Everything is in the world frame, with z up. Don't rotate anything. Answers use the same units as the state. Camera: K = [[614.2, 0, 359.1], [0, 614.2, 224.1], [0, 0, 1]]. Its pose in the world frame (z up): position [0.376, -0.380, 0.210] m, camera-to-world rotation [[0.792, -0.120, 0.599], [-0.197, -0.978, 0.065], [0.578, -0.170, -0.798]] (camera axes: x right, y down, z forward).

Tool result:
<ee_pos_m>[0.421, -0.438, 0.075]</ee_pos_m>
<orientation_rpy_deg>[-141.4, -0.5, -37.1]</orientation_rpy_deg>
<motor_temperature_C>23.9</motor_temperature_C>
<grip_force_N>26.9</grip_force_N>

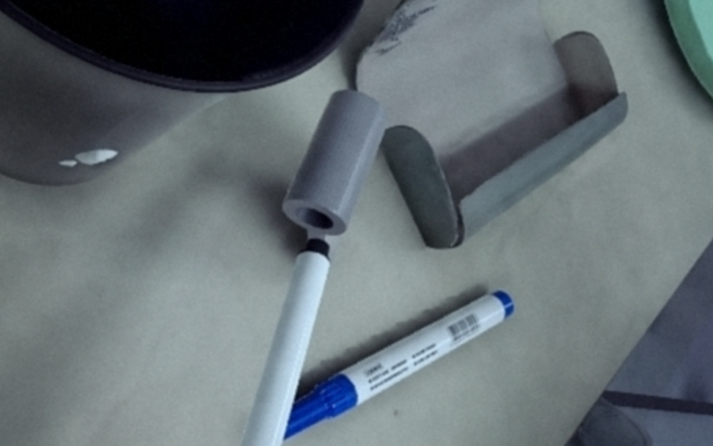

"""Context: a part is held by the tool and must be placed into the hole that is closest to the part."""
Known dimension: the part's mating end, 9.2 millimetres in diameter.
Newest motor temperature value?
23.9 C
